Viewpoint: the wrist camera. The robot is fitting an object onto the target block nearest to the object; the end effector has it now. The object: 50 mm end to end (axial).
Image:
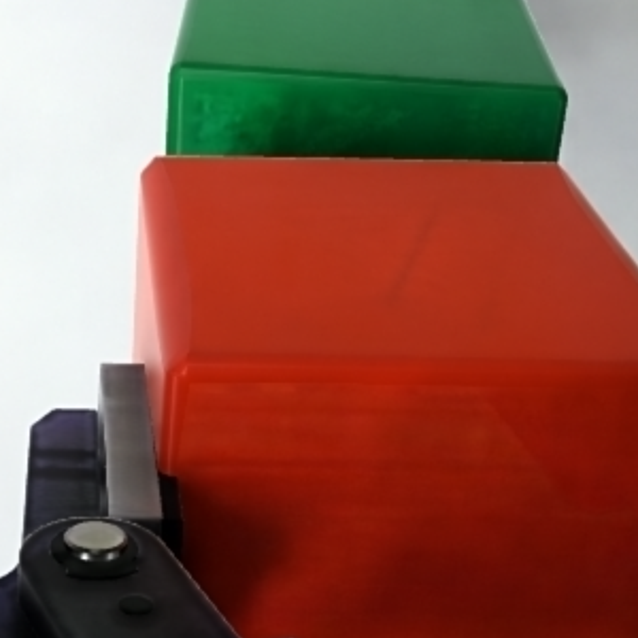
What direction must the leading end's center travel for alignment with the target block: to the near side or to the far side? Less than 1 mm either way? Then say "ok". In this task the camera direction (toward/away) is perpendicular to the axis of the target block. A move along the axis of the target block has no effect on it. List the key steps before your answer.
Leading end at (336, 344), target block at (349, 257)
Gap along the axis ≈ 16.1 mm
Pushed straight on, it lands at (334, 284)
Its miss has a component of 26.1 px to the far side
Scale that way ≈ 6.86 px/mm
Offset = 26.1 / 6.86 = 3.8 mm
Answer: Near side
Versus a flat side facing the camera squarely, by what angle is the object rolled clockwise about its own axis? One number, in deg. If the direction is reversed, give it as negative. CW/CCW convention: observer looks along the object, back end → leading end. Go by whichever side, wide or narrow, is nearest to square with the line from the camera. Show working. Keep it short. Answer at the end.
Across its leading end, its midline runs from (132, 341) to (539, 347)
Square to the camera, that would run from (144, 407) to (536, 280)
So it's rolled about 22° clockwise
Answer: 22
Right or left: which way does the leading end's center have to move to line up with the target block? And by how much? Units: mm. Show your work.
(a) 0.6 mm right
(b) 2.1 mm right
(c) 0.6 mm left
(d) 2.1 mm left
Leading end at (336, 344), target block at (349, 257)
Gap along the axis ≈ 16.1 mm
Pushed straight on, it lands at (334, 284)
Its miss has a component of 16.5 px left
Scale that way ≈ 7.77 px/mm
Offset = 16.5 / 7.77 = 2.1 mm
Answer: b
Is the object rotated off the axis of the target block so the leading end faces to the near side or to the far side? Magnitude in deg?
Far side, 1°
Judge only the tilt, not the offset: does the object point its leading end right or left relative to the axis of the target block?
Left
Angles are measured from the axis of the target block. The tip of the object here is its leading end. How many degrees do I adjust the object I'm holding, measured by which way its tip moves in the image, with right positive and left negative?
8°
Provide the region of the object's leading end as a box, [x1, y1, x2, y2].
[125, 150, 569, 518]
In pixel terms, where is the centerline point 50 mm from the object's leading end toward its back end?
(424, 601)
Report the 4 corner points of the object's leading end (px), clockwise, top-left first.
(140, 150), (569, 158), (513, 518), (125, 513)
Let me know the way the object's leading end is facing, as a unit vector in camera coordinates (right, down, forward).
[-0.01, -0.39, 0.92]
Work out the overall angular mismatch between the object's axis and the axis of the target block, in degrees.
8°
